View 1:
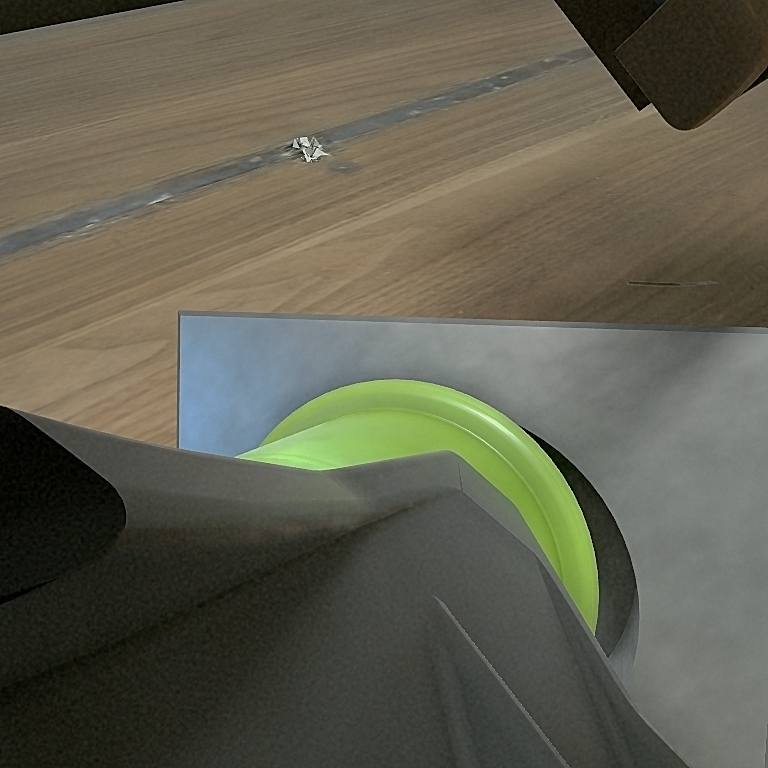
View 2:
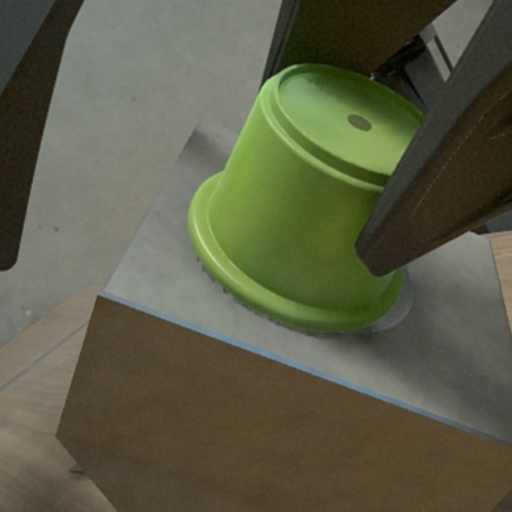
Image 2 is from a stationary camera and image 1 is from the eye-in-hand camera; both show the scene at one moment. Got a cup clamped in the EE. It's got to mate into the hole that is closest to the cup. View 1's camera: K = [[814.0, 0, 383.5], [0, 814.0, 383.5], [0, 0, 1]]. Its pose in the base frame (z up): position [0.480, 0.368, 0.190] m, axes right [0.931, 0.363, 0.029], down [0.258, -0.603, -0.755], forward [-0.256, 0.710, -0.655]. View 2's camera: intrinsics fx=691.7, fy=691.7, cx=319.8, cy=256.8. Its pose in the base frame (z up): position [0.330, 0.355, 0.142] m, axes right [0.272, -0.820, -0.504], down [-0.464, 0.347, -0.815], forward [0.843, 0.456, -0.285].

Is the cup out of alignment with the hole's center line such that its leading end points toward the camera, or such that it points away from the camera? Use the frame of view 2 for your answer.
Away
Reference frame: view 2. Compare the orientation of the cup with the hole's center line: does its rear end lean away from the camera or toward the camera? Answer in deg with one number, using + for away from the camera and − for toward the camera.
-5.2
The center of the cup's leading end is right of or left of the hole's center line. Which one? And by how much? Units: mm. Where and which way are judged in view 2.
Left, 3 mm
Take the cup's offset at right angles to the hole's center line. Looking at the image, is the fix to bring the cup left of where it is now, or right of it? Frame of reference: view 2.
The fix is to bring it right.
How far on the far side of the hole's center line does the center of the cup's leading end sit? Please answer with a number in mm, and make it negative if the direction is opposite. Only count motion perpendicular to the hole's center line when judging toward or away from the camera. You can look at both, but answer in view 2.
-4
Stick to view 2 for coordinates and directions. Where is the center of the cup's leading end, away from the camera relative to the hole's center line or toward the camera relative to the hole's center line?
Toward
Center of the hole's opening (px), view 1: (431,600)
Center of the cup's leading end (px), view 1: (400,572)
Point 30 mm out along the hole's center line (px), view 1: (361,700)
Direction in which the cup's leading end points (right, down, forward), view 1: [0.37, -0.06, 0.93]
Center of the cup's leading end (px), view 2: (297,245)
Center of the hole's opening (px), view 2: (311,250)
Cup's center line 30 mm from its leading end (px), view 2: (351,138)
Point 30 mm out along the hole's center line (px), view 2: (366,142)
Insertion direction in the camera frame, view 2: [-0.39, 0.75, 0.54]
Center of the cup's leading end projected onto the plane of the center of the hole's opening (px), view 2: (294,253)
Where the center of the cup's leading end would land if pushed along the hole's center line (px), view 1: (405,567)
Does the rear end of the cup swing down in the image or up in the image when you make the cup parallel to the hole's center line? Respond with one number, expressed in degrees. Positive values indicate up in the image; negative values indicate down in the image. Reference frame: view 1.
-0.4
